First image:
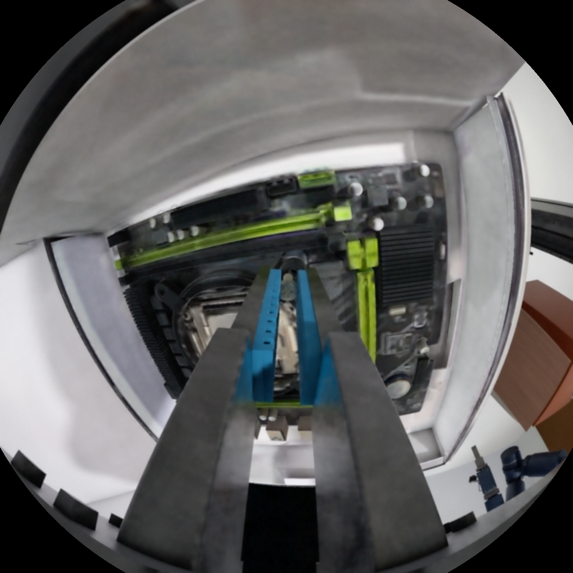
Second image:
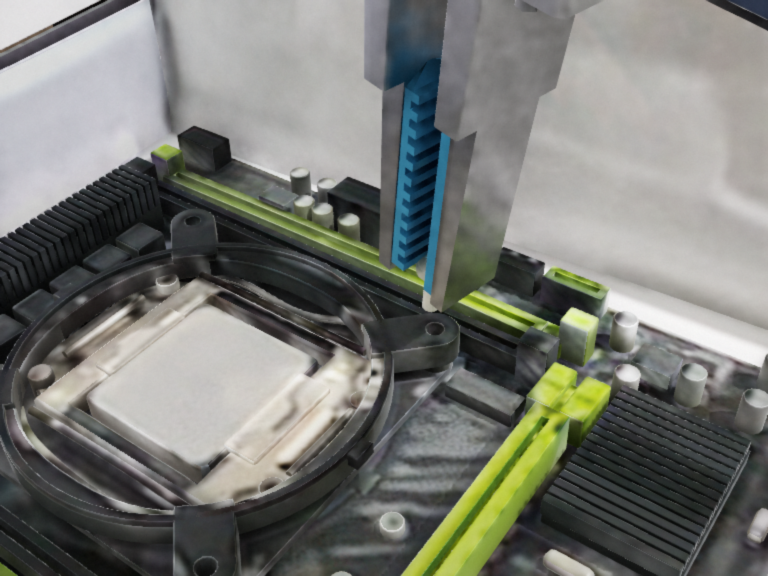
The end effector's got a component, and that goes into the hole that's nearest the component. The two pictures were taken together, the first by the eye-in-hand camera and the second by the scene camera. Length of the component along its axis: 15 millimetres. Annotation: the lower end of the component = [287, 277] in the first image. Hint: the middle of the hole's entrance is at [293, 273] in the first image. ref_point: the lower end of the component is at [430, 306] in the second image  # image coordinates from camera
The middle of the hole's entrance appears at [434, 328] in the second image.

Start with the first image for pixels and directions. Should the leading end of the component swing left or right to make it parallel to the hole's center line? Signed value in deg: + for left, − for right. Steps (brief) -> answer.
Leading end at [287, 277]
10 mm back along its center line: [287, 286]
If it were straight, that would be at [284, 285]
The difference has a component of 3.1 px right
At about 2.5 px/mm, that's 3.1 / 2.5 = 1.2 mm
Its back end leans asin(1.2 / 10) = 7° that way, so its leading end points left
Final answer: -7
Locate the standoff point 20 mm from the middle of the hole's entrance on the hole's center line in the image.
[287, 289]
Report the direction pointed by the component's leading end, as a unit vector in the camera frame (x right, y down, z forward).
[0.02, -0.41, 0.91]
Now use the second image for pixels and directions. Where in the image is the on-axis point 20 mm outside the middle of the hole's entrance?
[436, 262]
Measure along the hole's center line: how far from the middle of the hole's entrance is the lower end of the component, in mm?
5.8 mm
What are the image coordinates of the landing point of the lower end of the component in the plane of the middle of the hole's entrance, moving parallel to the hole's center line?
[430, 325]
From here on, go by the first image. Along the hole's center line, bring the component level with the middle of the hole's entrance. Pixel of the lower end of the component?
[289, 273]
